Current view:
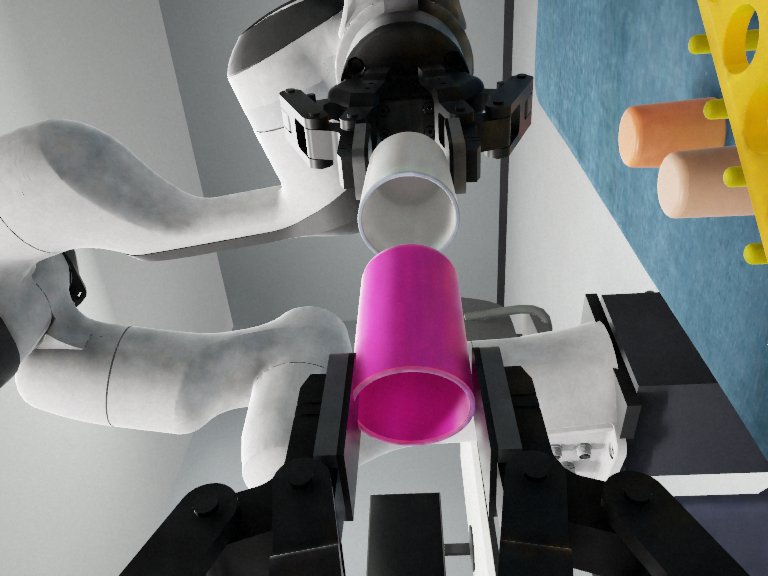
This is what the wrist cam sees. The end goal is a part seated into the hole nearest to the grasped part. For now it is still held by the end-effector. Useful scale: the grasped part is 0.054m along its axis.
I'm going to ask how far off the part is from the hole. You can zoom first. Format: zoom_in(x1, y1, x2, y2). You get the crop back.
zoom_in(230, 110, 650, 530)
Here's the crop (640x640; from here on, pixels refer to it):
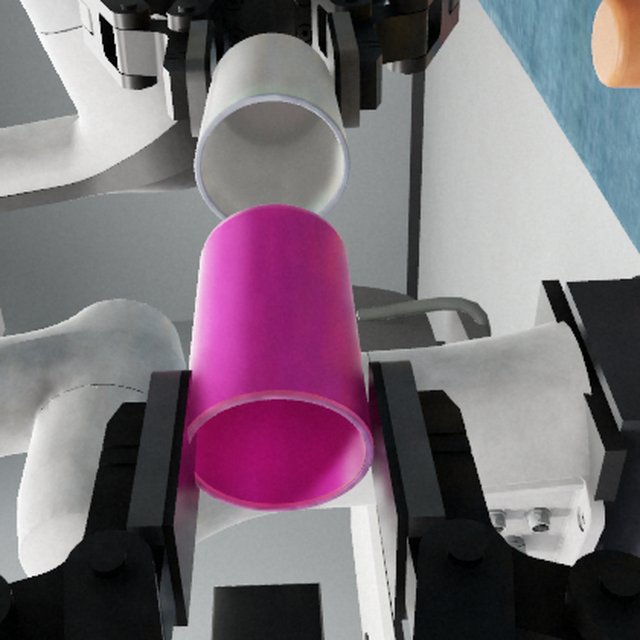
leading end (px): (273, 251)
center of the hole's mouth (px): (272, 168)
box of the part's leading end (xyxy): [207, 199, 340, 298]
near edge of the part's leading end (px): (271, 199)
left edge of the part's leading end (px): (207, 253)
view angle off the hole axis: 26 deg
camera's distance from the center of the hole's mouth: 23.1 cm
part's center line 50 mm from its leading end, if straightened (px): (280, 406)
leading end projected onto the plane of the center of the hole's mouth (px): (270, 182)

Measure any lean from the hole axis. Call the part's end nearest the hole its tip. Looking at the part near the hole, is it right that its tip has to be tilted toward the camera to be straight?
No

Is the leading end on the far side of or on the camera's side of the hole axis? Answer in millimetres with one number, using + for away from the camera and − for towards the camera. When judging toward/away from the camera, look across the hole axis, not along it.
4
